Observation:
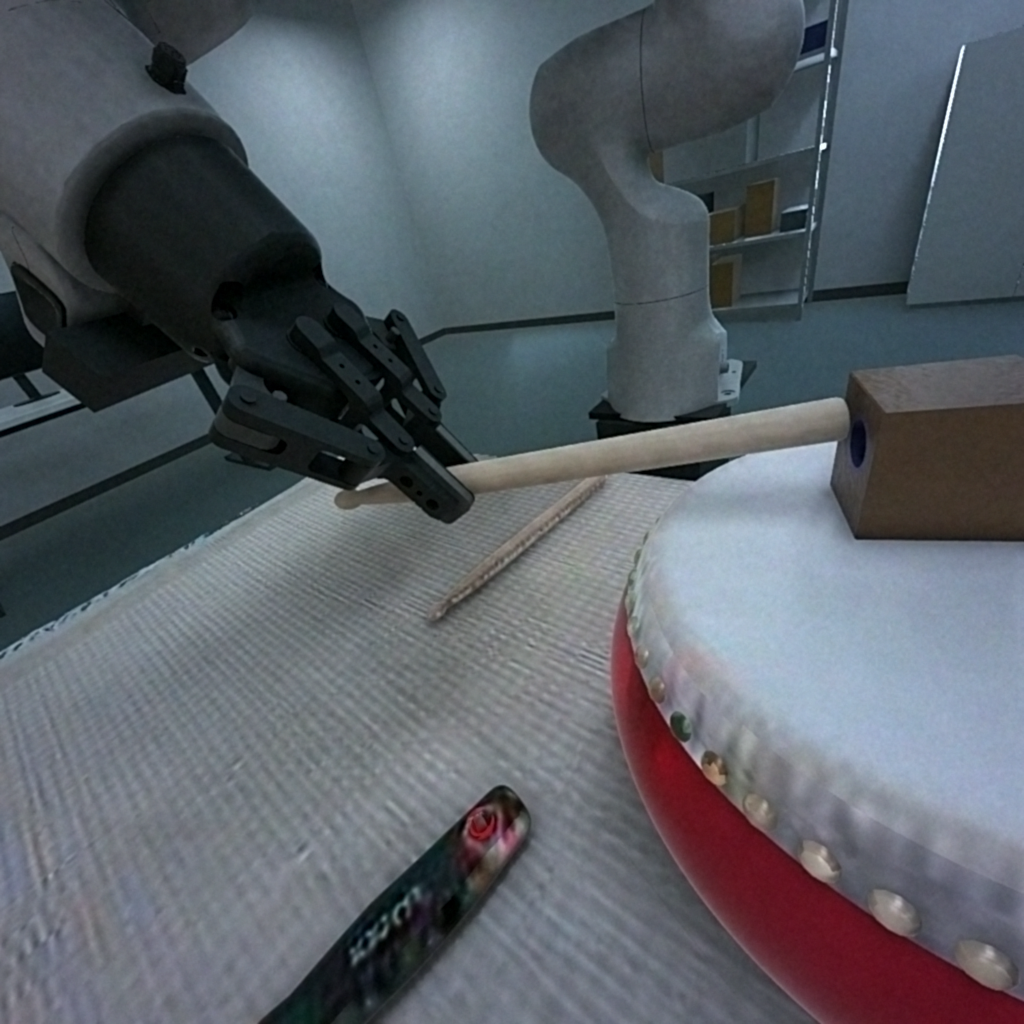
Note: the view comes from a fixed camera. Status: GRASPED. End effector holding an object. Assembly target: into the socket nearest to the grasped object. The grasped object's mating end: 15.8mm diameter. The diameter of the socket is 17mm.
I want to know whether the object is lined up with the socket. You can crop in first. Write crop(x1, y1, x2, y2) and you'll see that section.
crop(680, 320, 900, 540)
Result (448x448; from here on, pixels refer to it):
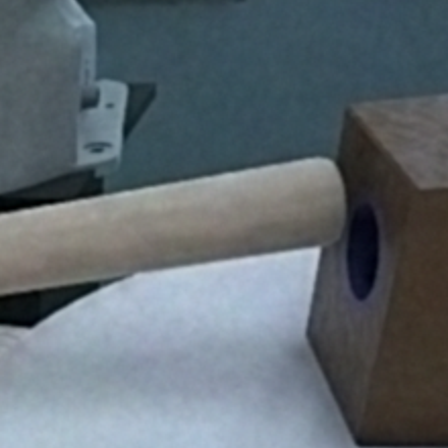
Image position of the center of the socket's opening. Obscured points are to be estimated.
(362, 251)
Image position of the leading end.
(335, 199)
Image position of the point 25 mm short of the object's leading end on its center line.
(175, 225)
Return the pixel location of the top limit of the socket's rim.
(364, 201)
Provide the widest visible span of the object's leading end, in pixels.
86
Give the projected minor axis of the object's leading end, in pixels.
25
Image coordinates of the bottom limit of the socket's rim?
(360, 301)
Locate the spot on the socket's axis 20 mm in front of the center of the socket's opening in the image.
(228, 259)
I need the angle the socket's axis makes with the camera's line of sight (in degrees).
74
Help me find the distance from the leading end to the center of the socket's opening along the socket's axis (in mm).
3
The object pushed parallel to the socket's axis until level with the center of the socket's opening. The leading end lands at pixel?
(355, 198)
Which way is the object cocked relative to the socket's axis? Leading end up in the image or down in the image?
up
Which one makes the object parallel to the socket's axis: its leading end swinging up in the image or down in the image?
down
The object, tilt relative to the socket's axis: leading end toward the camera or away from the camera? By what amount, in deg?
1° toward
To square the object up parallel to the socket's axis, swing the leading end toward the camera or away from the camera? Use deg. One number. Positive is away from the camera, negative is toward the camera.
1
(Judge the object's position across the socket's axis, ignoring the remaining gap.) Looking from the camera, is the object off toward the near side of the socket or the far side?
Far side
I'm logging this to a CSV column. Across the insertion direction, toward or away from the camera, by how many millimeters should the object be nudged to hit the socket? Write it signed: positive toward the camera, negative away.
4
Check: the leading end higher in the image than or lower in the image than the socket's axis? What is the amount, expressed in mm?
9 mm higher
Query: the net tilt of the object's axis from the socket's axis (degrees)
6
